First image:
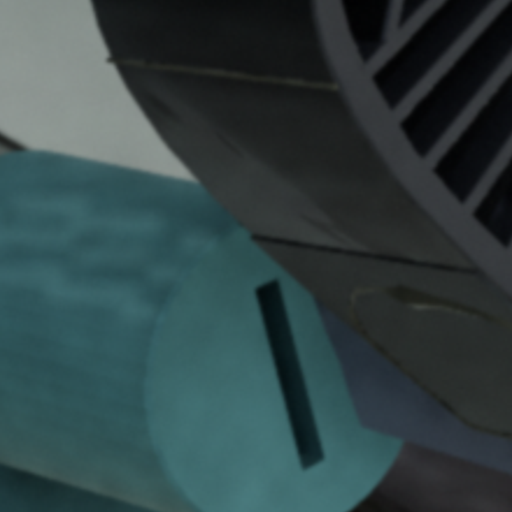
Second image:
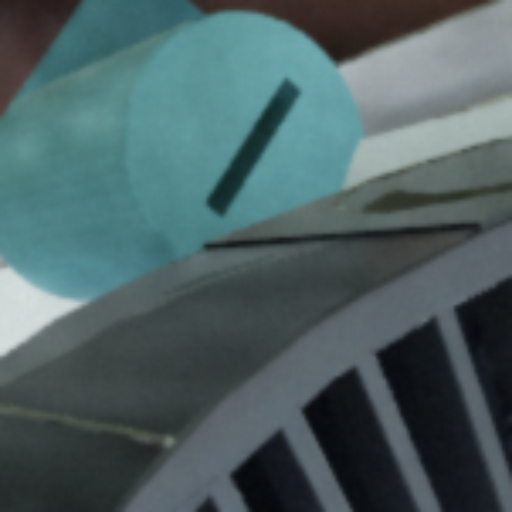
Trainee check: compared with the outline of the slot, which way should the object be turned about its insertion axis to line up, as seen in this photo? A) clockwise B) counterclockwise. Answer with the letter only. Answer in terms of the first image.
A
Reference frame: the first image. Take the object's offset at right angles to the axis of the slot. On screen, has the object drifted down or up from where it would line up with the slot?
Up
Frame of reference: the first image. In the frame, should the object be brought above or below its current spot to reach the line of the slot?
Below
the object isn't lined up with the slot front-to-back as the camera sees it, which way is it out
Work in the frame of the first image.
forward, toward the camera
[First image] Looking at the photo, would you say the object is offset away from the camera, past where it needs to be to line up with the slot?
No
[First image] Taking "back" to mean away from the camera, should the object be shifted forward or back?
back
